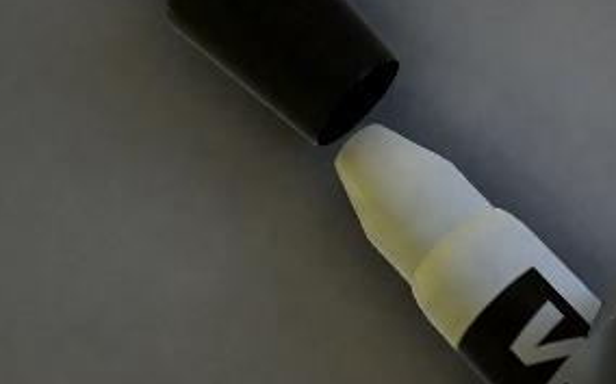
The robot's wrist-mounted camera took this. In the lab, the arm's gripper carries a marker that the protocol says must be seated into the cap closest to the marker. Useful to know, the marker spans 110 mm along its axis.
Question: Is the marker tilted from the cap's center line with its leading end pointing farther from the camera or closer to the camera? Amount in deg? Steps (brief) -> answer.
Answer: If it were straight, the marker would be seen about 77° from end-on
It's seen about 68° from end-on
Its back end leans 77 - 68 = 9° closer to the camera, so its leading end points farther from the camera
Answer: 9 degrees farther
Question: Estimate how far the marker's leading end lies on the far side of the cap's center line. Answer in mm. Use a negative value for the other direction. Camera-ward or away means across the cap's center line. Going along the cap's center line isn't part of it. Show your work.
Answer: Leading end at (359, 147), cap at (356, 101)
Gap along the axis ≈ 3.8 mm
Pushed straight in, it lands at (337, 126)
Its miss has a component of 3.5 px farther from the camera
Scale that way ≈ 1.99 px/mm
Offset = 3.5 / 1.99 = 1.8 mm
Answer: +1.8
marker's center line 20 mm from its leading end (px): (462, 257)
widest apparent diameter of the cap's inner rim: 115 px
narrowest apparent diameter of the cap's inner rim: 30 px
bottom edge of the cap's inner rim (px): (316, 143)
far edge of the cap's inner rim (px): (366, 112)
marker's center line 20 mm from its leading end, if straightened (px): (470, 256)
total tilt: 10 degrees
